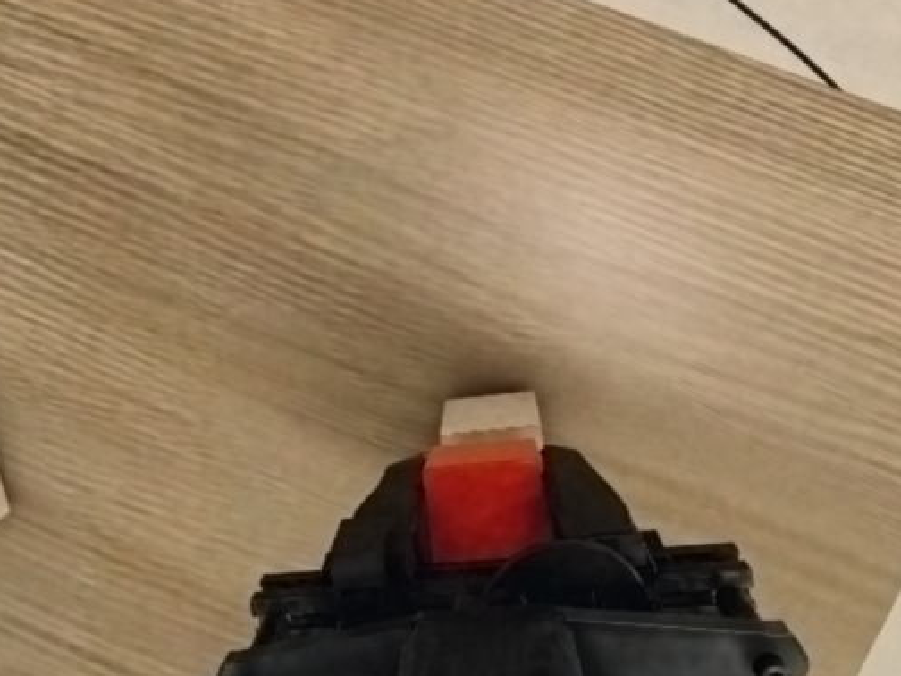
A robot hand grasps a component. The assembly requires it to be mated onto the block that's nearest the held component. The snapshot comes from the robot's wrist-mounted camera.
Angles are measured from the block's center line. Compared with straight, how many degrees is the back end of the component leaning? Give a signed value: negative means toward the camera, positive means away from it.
-14°
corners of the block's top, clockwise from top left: (438, 434), (541, 424), (554, 516), (452, 524)
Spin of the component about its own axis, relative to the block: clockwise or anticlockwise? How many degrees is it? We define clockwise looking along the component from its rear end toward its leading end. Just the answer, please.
1° clockwise
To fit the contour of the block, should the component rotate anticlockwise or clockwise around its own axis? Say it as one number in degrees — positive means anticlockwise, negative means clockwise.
1
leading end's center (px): (489, 493)
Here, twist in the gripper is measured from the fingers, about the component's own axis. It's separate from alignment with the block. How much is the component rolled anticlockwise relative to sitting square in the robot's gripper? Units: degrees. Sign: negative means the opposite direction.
0
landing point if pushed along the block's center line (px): (488, 475)
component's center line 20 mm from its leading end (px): (489, 513)
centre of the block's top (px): (496, 475)
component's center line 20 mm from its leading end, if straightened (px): (491, 532)
